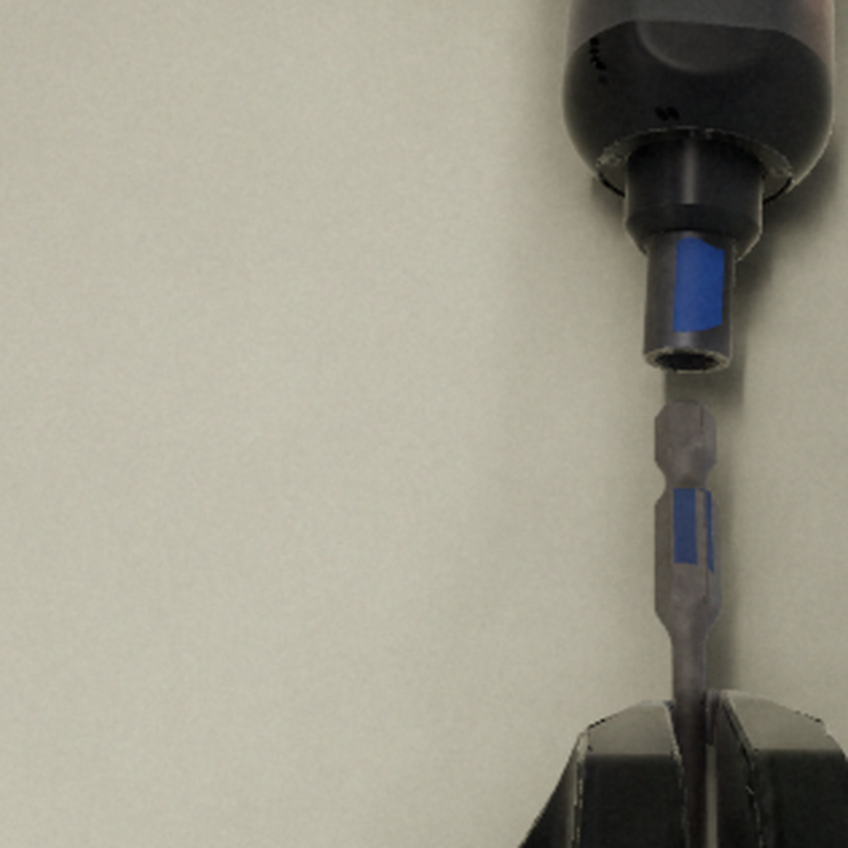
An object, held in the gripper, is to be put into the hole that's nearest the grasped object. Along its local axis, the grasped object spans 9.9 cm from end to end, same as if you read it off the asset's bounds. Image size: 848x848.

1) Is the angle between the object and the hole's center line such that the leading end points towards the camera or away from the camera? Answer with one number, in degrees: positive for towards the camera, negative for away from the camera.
-22

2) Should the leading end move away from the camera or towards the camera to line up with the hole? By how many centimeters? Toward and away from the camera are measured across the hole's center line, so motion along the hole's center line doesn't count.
Away, 0.06 cm

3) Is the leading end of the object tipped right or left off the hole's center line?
Left

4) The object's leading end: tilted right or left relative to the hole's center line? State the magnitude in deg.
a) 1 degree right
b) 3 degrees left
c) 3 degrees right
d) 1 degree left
b

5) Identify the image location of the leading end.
[684, 412]

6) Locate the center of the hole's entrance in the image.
[686, 361]

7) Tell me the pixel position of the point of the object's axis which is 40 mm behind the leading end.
[689, 746]

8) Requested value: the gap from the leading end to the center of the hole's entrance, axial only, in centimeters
0.63 cm

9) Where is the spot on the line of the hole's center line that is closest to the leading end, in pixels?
[684, 413]

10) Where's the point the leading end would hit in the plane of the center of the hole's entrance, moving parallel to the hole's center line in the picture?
[687, 360]
